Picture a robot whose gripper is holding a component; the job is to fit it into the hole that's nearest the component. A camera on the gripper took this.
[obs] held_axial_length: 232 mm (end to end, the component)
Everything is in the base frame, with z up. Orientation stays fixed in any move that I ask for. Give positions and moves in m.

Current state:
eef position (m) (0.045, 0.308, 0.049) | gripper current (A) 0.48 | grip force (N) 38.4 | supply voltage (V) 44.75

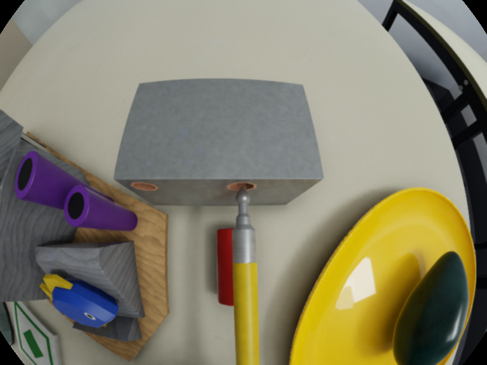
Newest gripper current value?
0.48 A
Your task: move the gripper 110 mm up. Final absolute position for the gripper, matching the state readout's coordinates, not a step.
(0.045, 0.308, 0.159)
